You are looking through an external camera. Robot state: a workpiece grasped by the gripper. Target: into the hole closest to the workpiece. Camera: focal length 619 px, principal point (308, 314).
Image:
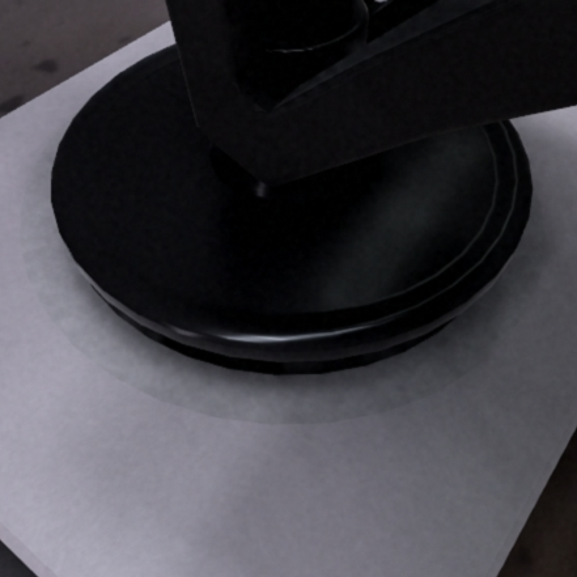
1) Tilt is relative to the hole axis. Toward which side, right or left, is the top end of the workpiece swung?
left

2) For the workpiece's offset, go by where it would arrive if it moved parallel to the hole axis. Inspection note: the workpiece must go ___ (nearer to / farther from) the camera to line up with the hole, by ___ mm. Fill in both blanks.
Farther from, 4.0 mm

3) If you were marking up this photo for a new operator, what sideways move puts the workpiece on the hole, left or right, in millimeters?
Left, 0.8 mm

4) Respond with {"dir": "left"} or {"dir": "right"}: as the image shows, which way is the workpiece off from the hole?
{"dir": "right"}

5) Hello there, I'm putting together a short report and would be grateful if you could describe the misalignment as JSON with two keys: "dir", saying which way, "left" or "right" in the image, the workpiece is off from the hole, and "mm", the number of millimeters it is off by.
{"dir": "right", "mm": 0.8}
